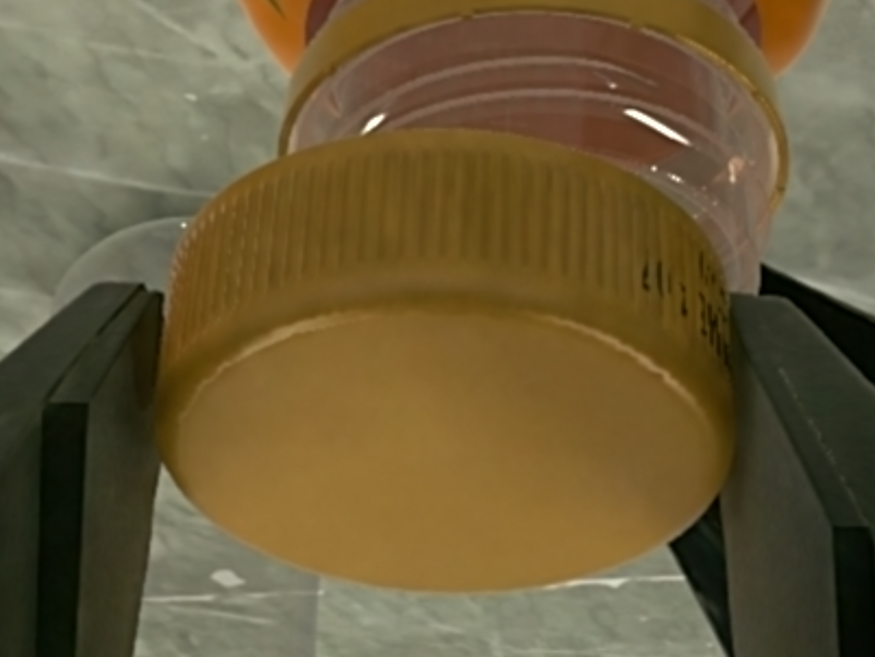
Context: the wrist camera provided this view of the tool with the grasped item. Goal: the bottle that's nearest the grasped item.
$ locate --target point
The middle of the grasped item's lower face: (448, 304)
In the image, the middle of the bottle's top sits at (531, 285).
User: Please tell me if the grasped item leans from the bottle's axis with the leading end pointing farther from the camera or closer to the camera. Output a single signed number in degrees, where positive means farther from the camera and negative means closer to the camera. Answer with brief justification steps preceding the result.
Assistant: If it were straight, the grasped item would be seen about 57° from end-on
It's seen about 56° from end-on
Its rear end leans 57 - 56 = 1° closer to the camera, so its leading end points farther from the camera
Final answer: +1
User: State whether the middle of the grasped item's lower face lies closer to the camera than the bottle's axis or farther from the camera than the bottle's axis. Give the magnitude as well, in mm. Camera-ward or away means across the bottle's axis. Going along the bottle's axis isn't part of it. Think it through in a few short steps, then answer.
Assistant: Leading end at (448, 304), bottle at (531, 285)
Gap along the axis ≈ 4.5 mm
Pushed straight on, it lands at (449, 252)
Its miss has a component of 31.5 px closer to the camera
Scale that way ≈ 7.68 px/mm
Offset = 31.5 / 7.68 = 4.1 mm
Final answer: closer, 4.1 mm
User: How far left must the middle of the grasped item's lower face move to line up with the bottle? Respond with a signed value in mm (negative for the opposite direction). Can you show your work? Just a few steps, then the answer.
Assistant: Leading end at (448, 304), bottle at (531, 285)
Gap along the axis ≈ 4.5 mm
Pushed straight on, it lands at (449, 252)
Its miss has a component of 82.0 px left
Scale that way ≈ 13.36 px/mm
Offset = 82.0 / 13.36 = 6.1 mm
Final answer: -6.1
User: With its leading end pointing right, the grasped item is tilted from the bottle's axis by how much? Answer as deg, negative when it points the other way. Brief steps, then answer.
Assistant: Leading end at (448, 304)
10 mm back along its center line: (443, 426)
If it were straight, that would be at (443, 427)
The difference has a component of 0.0 px left
At about 14.49 px/mm, that's 0.0 / 14.49 = 0.0 mm
Its rear end leans asin(0.0 / 10) = 0° that way
Final answer: 0
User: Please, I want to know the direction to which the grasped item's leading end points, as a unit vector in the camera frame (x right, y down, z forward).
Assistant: [0.04, -0.69, 0.72]
